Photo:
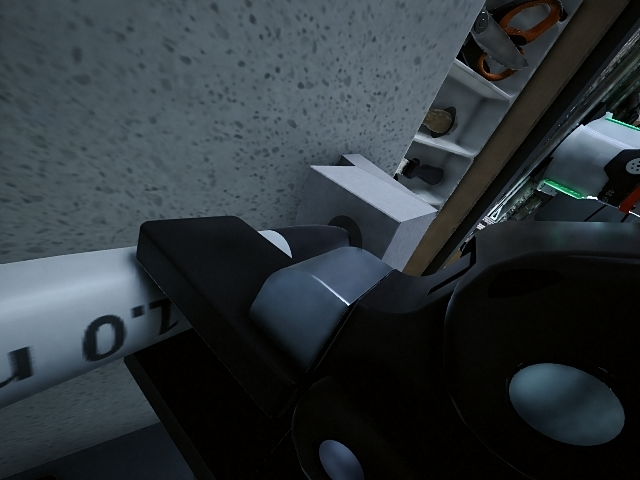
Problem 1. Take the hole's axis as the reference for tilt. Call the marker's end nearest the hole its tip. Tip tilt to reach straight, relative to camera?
13.9° toward the camera.
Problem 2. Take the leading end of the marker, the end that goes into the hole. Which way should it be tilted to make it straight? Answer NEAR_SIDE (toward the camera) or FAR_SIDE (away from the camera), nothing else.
NEAR_SIDE
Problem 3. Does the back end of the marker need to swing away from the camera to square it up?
Yes
